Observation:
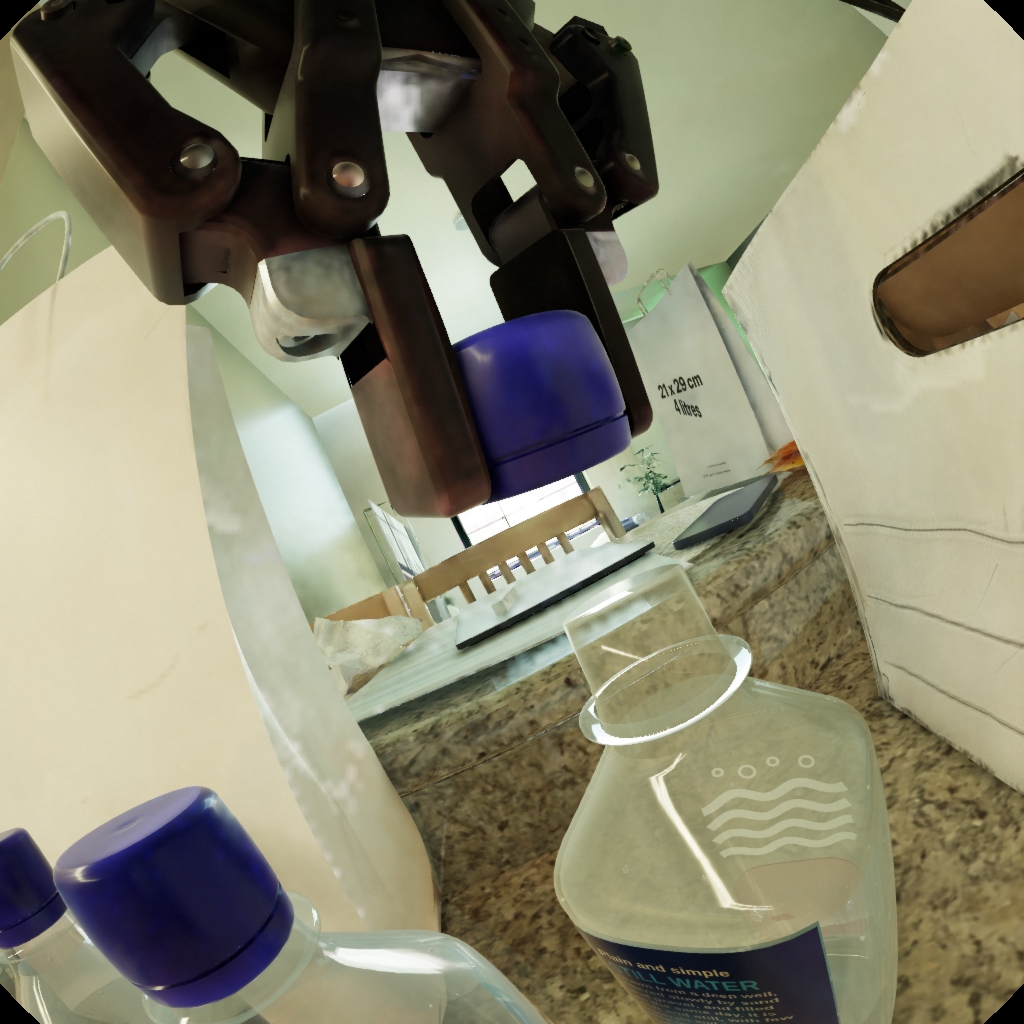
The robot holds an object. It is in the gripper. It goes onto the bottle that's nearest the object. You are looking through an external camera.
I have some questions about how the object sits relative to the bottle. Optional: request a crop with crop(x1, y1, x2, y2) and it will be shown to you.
crop(390, 290, 850, 750)
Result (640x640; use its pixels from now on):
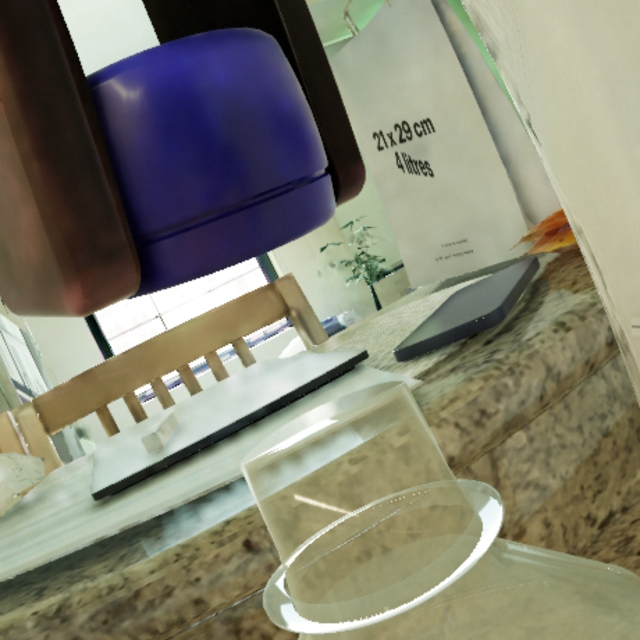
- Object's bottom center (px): (218, 255)
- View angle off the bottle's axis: 78 deg
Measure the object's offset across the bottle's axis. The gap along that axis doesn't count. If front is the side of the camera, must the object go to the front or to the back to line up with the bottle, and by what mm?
To the back, 6.4 mm.
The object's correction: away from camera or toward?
Away from the camera.
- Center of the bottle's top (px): (321, 424)
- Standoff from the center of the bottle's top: 23.5 mm
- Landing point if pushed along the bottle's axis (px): (310, 442)
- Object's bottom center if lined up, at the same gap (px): (236, 251)
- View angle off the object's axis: 84 deg
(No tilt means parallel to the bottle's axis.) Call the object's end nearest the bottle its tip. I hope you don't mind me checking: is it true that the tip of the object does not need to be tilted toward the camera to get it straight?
No
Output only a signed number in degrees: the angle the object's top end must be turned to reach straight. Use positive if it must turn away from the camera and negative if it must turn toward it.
11
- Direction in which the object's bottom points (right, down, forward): [0.36, 0.92, 0.15]
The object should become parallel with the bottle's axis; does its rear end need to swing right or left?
Left
